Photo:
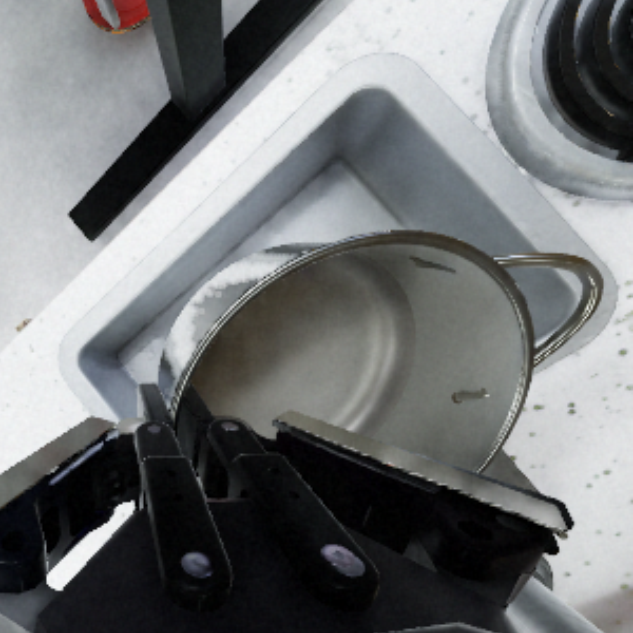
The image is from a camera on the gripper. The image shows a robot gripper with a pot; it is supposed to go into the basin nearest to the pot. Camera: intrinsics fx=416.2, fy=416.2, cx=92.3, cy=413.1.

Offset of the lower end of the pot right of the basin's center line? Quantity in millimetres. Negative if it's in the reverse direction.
-9.7

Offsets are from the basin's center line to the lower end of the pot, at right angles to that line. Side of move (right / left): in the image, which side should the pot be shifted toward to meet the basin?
Right

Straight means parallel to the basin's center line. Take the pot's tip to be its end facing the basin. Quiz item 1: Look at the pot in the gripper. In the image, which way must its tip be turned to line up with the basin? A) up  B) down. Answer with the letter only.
B

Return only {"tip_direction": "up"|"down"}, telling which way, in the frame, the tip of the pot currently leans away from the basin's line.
{"tip_direction": "up"}

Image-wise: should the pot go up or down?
Up

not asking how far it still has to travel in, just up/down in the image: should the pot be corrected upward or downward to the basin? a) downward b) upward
b

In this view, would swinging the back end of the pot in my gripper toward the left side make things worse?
No

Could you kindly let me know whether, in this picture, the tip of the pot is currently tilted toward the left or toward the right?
The tip is tilted toward the left.
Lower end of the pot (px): (271, 370)
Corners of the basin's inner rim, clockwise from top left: (68, 358), (375, 70), (595, 308), (214, 539)
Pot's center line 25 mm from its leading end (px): (296, 390)
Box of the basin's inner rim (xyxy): [68, 70, 595, 539]
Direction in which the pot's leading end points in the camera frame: [-0.05, -0.44, 0.89]
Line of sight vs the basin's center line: 6°

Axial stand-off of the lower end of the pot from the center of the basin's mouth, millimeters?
Hard to tell from nearly end-on: about 45 to 74 mm. A side view would settle it.
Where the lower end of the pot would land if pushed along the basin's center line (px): (264, 363)
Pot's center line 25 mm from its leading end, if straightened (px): (276, 374)
